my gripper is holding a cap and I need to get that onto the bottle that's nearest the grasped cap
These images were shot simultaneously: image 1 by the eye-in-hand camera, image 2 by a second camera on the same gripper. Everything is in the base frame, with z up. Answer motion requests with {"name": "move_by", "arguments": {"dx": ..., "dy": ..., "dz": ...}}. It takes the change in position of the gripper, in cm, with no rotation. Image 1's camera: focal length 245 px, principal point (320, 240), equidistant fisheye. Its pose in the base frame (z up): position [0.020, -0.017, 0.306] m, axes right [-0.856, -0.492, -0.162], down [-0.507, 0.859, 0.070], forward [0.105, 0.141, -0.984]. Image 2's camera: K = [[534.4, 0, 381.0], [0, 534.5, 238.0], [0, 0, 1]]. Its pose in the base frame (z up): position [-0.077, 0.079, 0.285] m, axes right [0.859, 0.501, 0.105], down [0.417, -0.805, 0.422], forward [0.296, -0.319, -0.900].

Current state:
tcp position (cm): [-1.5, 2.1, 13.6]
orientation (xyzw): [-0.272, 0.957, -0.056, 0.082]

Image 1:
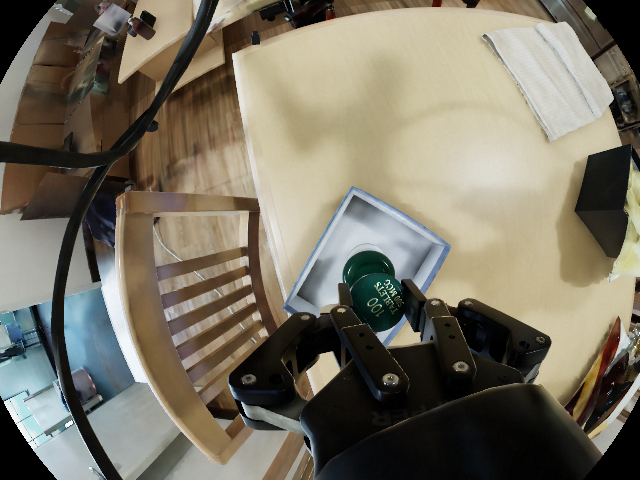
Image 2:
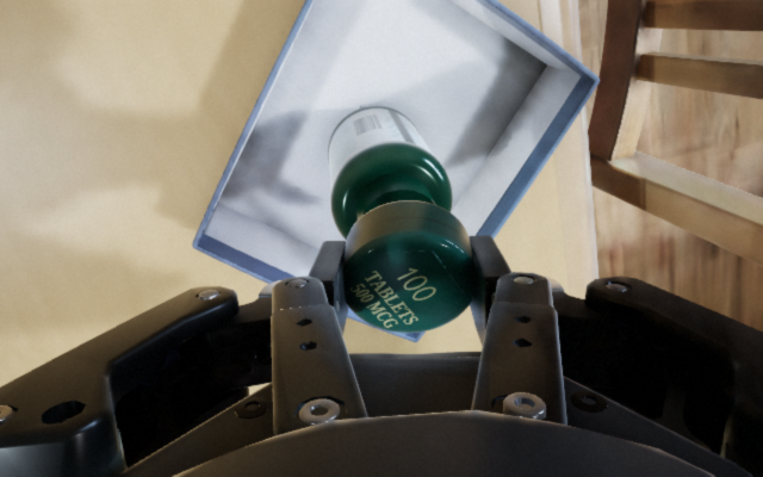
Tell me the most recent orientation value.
[-0.272, 0.957, -0.056, 0.082]
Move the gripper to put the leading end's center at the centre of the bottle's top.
{"name": "move_by", "arguments": {"dx": 0.5, "dy": -0.4, "dz": -2.9}}
